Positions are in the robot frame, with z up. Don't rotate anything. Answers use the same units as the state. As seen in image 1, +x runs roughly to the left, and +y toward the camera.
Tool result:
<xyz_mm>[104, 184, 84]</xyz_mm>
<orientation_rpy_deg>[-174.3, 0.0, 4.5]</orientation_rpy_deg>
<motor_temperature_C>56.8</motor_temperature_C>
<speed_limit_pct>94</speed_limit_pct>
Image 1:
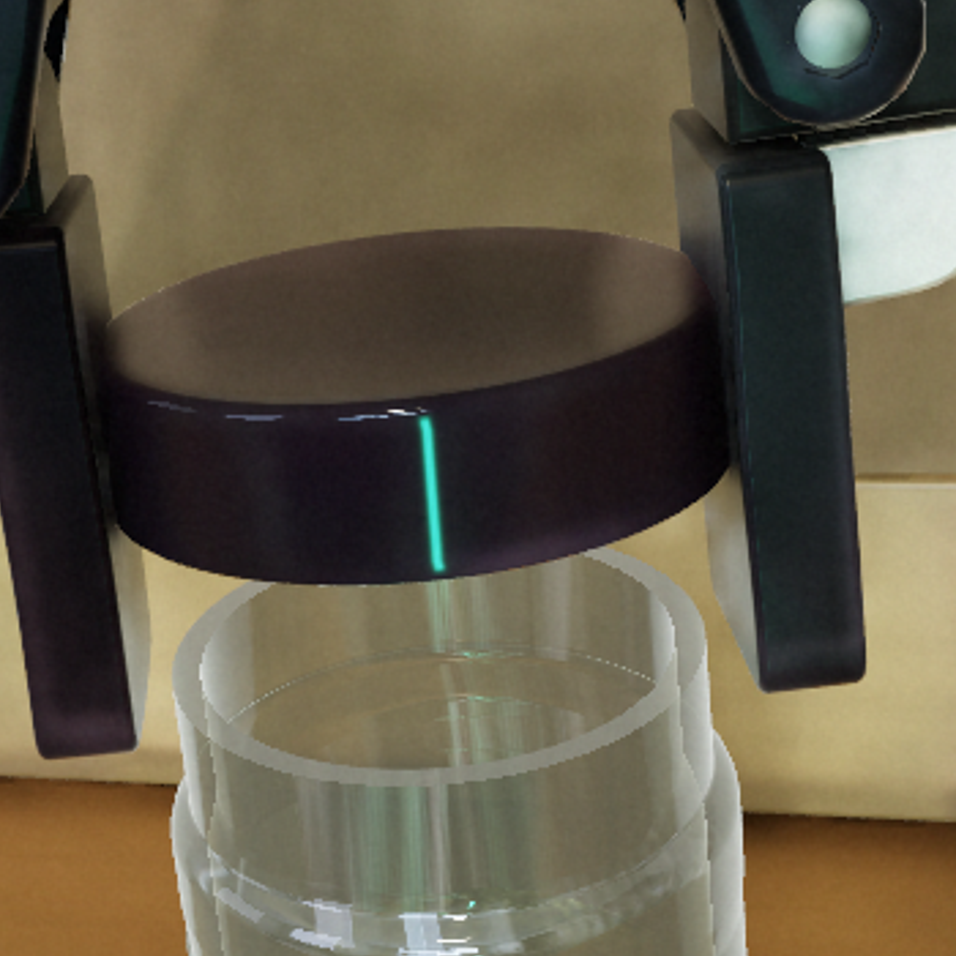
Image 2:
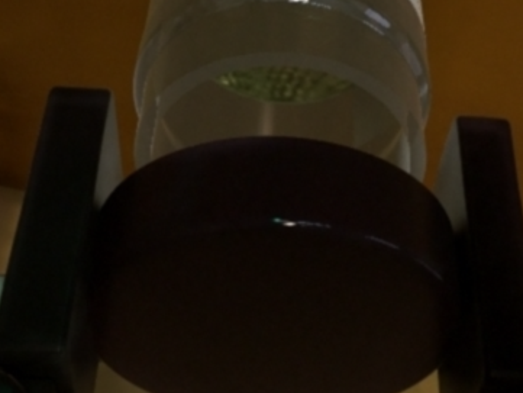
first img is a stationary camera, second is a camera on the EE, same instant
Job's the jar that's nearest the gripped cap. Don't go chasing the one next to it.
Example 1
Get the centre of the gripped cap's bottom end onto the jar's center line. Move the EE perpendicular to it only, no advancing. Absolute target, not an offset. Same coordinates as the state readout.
[104, 186, 84]
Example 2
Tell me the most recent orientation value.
[-174.3, 0.0, 4.5]
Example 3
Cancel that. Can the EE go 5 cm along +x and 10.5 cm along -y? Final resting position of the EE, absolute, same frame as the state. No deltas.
[154, 79, 84]
